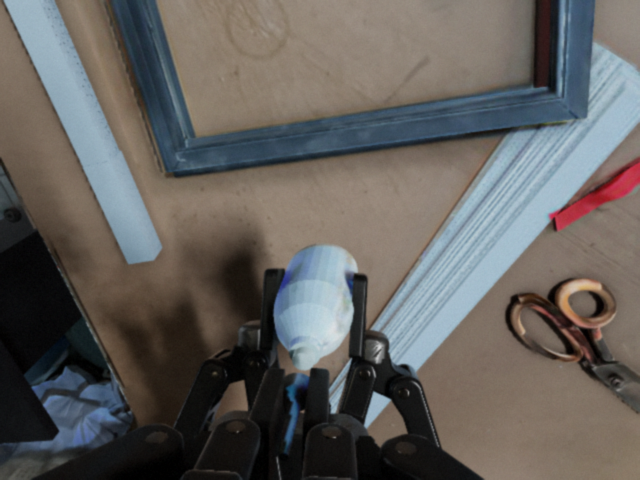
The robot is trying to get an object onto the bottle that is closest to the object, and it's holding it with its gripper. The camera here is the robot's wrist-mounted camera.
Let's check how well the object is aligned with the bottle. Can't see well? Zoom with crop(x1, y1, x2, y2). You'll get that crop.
crop(190, 240, 430, 480)
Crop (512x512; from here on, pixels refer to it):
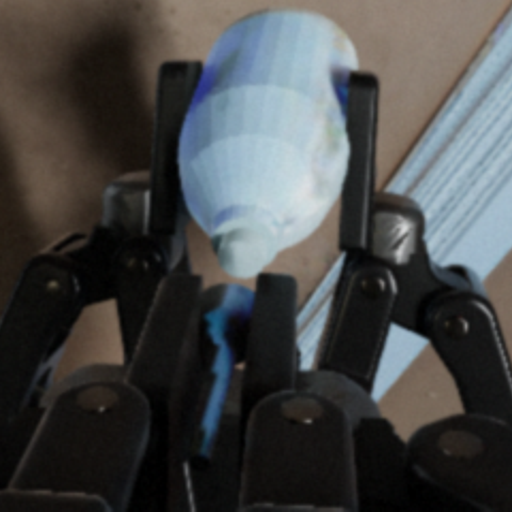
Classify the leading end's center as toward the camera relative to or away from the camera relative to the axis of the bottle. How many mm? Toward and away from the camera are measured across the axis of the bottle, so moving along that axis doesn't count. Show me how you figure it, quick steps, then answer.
Leading end at (229, 315), bottle at (241, 259)
Gap along the axis ≈ 18.5 mm
Pushed straight on, it lands at (245, 242)
Its miss has a component of 18.0 px toward the camera
Scale that way ≈ 4.1 px/mm
Offset = 18.0 / 4.1 = 4.4 mm
Answer: toward, 4.4 mm
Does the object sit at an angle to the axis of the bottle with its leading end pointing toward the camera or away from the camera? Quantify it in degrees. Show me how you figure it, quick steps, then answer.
Leading end at (229, 315)
30 mm back along its center line: (200, 452)
If it were straight, that would be at (194, 472)
The difference has a component of 19.3 px toward the camera
At about 4.75 px/mm, that's 19.3 / 4.75 = 4.1 mm
Its rear end leans asin(4.1 / 30) = 8° that way, so its leading end points away from the camera
Answer: away, 8 deg
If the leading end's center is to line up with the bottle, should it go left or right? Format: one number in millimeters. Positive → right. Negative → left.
-0.1
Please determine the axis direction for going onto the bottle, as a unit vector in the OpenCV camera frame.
[0.12, -0.44, 0.89]
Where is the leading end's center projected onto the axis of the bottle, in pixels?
(224, 334)
